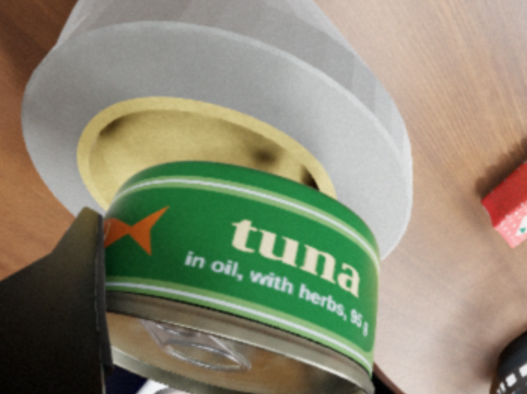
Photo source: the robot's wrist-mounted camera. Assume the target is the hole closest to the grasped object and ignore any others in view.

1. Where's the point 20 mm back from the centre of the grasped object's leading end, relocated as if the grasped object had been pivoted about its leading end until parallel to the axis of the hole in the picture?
(225, 313)
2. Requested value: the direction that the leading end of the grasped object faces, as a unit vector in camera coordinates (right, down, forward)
[0.19, -0.74, 0.64]
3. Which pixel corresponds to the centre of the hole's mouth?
(201, 200)
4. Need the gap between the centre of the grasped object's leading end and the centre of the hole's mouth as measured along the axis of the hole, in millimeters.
19.5 mm
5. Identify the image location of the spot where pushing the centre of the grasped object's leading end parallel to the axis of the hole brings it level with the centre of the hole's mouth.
(257, 188)
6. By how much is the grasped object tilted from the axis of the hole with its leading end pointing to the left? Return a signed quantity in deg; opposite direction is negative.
-0.5
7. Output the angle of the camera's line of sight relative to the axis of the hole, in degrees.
57.2 degrees
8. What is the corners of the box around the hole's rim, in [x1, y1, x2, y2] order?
[88, 110, 322, 263]
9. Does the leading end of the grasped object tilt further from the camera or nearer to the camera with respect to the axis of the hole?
nearer
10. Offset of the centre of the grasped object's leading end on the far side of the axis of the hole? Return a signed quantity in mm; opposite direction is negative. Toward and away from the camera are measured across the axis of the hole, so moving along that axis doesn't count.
-15.3
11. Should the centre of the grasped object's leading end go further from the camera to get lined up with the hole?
yes
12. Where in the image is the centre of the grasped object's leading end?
(243, 245)
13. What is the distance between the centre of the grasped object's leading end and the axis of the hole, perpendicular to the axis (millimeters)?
21.6 mm
